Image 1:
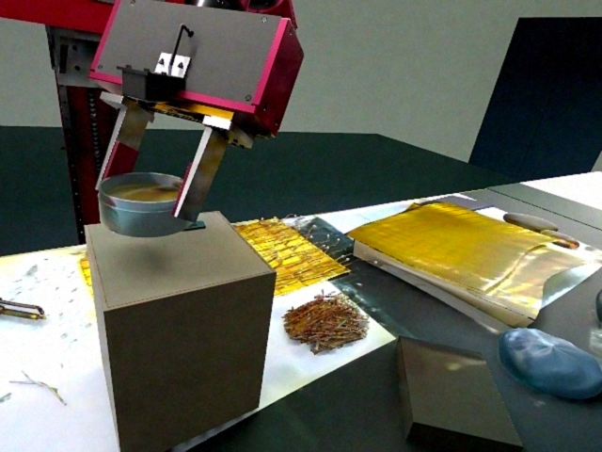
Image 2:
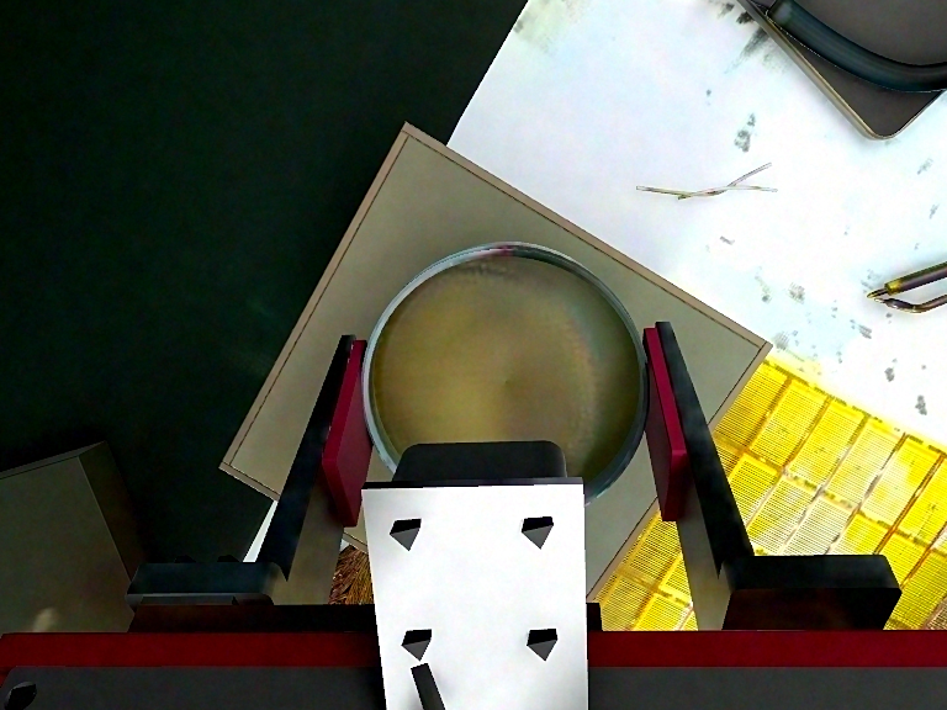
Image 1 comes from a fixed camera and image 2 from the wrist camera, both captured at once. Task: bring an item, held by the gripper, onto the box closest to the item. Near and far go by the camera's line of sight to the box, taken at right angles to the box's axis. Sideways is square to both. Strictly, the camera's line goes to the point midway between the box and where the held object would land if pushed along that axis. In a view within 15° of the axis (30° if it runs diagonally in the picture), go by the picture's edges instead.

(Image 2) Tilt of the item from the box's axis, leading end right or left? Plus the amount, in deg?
Right, 0.2 degrees

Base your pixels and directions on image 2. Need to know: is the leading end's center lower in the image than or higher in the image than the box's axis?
Higher

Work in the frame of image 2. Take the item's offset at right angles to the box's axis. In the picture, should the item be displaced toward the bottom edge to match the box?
Yes

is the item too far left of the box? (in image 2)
no

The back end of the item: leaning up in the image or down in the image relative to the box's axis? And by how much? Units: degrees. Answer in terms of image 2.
Down, 1.2 degrees

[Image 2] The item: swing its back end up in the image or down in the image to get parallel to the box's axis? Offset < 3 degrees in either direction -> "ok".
ok

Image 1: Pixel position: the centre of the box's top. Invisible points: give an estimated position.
[176, 247]

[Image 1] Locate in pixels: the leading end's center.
[149, 219]

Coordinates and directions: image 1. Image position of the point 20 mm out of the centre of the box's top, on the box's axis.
[176, 227]

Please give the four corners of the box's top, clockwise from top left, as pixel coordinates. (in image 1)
[83, 225], [219, 210], [277, 271], [102, 311]

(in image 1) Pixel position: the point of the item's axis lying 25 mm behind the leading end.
[148, 190]

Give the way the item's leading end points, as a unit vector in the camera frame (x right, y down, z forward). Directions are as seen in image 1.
[-0.15, 0.90, 0.40]

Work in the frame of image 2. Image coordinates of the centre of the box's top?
[482, 409]

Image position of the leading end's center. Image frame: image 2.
[507, 367]

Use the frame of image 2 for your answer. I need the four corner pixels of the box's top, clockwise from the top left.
[404, 119], [776, 345], [551, 663], [216, 468]

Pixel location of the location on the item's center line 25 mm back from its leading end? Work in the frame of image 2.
[504, 391]

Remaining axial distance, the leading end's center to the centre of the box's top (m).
0.033 m

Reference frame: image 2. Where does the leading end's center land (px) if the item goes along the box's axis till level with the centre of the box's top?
[510, 346]

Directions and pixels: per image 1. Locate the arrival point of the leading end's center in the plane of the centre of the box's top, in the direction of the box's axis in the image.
[150, 253]
